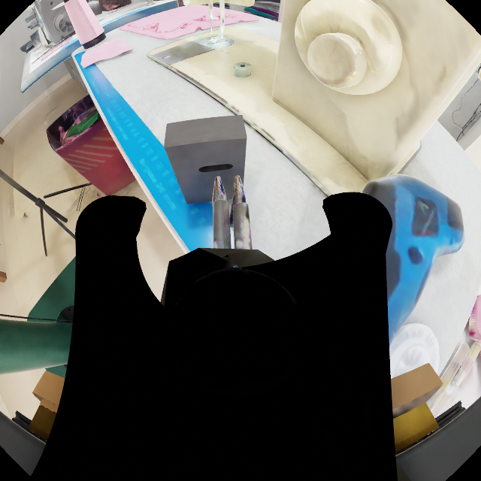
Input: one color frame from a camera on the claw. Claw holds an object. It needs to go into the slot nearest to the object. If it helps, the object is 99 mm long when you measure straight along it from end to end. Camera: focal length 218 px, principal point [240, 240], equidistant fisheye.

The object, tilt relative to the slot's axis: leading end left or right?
Right
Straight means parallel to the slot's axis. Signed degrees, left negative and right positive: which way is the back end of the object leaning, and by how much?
-4°
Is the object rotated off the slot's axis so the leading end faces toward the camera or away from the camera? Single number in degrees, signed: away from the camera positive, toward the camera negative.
1
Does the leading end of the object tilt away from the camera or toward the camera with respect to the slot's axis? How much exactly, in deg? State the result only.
1° away
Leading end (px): [227, 176]
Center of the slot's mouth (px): [215, 168]
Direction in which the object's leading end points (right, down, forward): [-0.06, -0.94, 0.33]
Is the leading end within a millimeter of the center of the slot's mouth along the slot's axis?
No
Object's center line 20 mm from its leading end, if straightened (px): [231, 210]
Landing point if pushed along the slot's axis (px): [226, 166]
